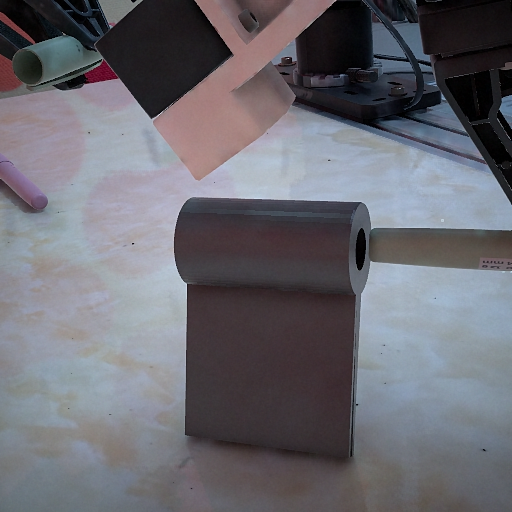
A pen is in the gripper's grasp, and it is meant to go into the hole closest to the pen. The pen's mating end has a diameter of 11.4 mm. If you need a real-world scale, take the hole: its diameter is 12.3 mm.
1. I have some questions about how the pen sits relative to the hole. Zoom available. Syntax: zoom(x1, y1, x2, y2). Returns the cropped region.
zoom(290, 130, 490, 330)
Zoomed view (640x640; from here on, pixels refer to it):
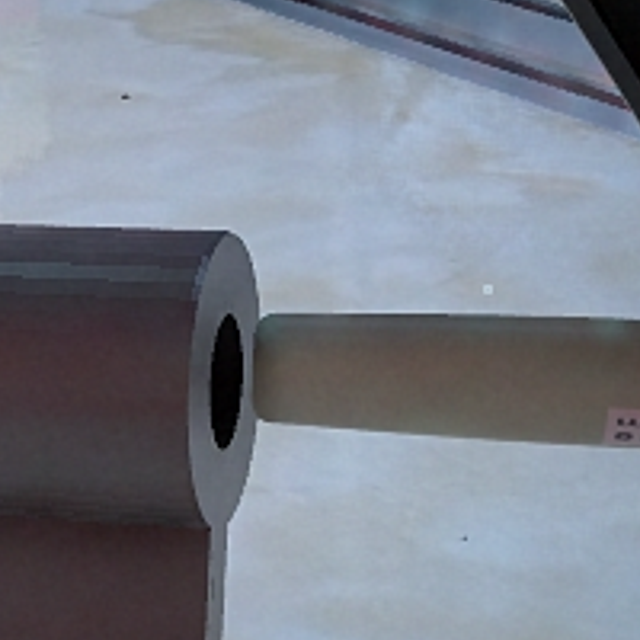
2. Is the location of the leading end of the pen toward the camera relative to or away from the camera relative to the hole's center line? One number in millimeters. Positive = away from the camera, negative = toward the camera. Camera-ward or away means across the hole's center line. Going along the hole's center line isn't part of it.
-2
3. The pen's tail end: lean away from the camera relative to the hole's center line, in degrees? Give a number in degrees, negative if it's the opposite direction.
13
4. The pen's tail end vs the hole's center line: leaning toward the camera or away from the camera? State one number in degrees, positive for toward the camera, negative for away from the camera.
-13
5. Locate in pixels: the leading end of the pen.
(252,367)
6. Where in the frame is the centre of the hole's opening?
(226,381)
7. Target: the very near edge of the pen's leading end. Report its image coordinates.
(252,367)
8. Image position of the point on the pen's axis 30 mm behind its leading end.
(597,382)
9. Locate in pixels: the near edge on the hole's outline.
(209,381)
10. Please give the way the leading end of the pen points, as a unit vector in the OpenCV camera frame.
[-0.99, -0.05, 0.14]
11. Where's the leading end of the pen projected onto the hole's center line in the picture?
(255,383)
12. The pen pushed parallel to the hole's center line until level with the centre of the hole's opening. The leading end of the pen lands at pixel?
(223,365)
